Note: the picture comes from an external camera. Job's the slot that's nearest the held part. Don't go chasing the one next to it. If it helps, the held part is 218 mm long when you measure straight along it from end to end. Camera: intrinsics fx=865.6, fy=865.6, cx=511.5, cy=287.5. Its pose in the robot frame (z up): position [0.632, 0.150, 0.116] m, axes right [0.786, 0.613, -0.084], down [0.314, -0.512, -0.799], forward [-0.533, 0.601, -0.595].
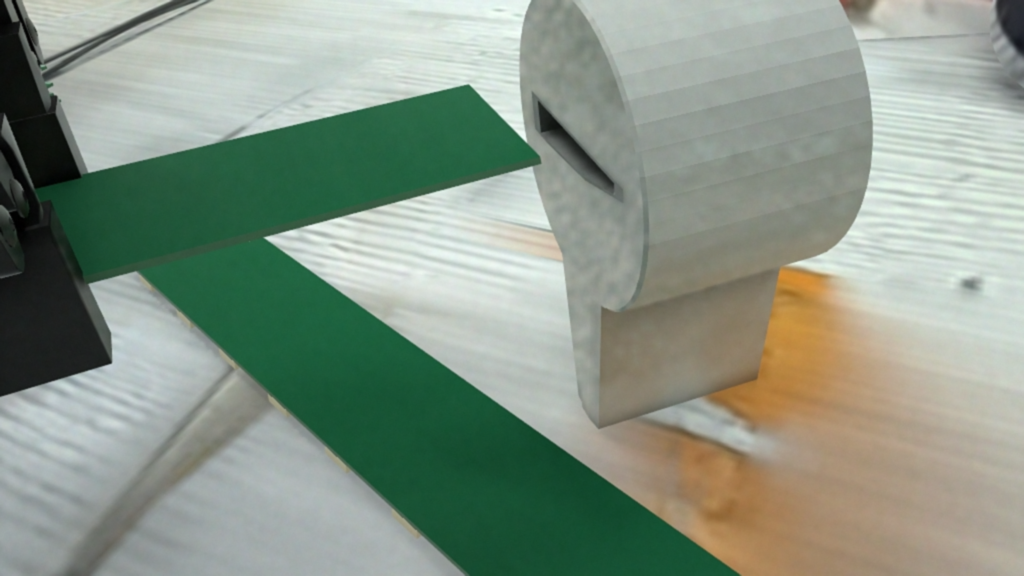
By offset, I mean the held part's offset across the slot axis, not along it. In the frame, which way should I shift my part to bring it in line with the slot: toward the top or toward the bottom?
bottom
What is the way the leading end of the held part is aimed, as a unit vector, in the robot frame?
[0.50, 0.87, -0.01]
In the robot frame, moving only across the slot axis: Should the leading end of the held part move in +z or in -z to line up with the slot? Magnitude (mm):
6.2 mm -z
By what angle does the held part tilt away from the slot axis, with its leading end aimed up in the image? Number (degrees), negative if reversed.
+1
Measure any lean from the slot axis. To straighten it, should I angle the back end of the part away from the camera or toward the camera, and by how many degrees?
Away from the camera, 3 degrees
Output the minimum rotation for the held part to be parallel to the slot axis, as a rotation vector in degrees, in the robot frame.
[0, 0, -3]
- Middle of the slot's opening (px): (573, 154)
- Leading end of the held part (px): (503, 126)
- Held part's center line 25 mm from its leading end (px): (353, 163)
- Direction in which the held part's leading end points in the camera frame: [0.92, -0.28, 0.26]
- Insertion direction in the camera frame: [0.94, -0.26, 0.21]
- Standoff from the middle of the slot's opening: 10.4 mm
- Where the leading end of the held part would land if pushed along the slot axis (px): (563, 112)
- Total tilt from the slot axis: 3°
